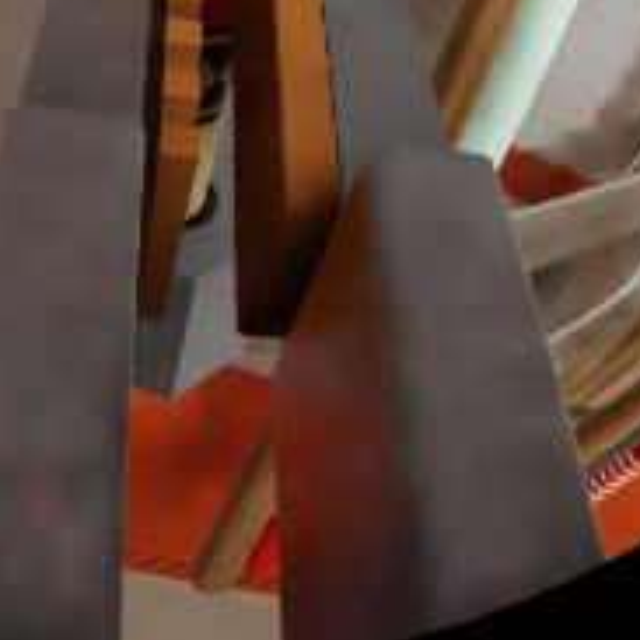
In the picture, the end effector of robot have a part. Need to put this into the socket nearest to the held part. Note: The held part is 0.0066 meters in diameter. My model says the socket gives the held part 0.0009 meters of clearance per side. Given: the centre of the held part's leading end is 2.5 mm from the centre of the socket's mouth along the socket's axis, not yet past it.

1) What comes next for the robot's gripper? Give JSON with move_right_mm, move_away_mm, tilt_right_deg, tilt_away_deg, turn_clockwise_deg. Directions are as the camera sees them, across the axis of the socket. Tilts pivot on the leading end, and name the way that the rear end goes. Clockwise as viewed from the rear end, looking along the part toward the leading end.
{"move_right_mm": 0.7, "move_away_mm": 2.8, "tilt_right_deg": -1, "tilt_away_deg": -1, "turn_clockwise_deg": 0}
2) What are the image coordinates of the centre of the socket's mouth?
(175,197)
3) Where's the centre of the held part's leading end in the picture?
(167,200)
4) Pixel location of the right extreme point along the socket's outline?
(218,204)
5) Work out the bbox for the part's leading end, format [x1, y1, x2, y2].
[132, 174, 202, 226]
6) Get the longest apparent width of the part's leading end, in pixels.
71
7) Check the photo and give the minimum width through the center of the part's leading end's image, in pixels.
51
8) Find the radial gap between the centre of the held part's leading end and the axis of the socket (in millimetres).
3
